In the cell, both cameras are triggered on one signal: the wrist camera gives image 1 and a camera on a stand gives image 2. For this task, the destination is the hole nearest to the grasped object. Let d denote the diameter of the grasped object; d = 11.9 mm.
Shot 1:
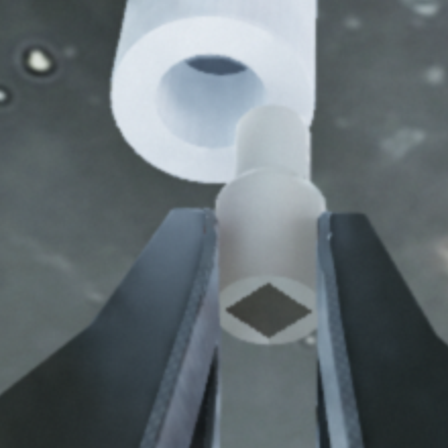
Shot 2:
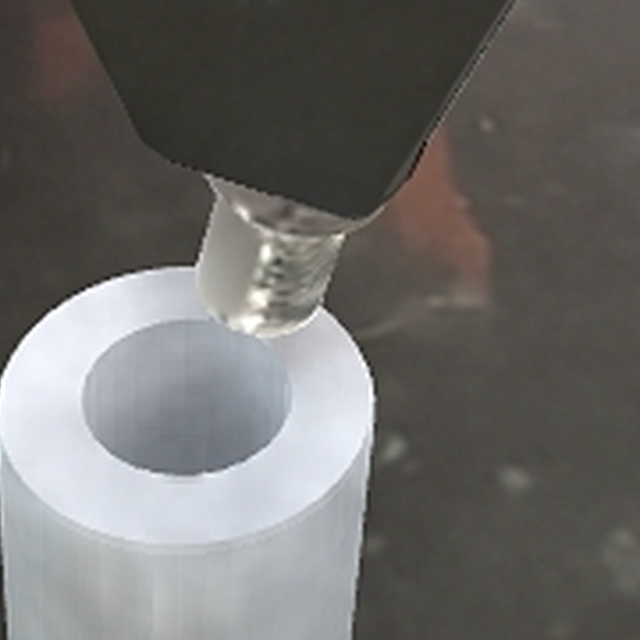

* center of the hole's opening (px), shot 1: [211, 101]
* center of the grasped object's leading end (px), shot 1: [272, 128]
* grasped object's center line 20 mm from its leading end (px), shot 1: [269, 271]
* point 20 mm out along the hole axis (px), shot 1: [199, 213]
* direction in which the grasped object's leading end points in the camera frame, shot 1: [0.04, -0.59, 0.81]
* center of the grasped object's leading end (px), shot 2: [257, 290]
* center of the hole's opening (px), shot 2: [187, 393]
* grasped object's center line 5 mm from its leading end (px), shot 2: [273, 237]
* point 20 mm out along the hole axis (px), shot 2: [193, 149]
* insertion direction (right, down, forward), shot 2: [-0.11, 0.82, 0.55]
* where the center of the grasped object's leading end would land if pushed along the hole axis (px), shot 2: [255, 326]
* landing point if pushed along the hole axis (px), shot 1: [273, 111]
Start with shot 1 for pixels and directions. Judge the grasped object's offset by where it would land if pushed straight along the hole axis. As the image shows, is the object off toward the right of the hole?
Yes
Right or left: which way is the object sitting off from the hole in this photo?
right
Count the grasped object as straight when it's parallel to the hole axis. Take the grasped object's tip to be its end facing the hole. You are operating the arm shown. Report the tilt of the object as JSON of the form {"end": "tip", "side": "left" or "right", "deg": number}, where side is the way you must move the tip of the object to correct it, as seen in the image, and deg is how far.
{"end": "tip", "side": "right", "deg": 2}
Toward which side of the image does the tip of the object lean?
Left
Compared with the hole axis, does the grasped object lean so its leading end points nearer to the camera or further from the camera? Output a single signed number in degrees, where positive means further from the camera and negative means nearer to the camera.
-11
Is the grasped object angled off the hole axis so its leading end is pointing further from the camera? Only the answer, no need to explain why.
no
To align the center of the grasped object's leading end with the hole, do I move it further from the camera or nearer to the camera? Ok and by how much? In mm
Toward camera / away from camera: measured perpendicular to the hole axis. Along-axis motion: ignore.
nearer, 1 mm
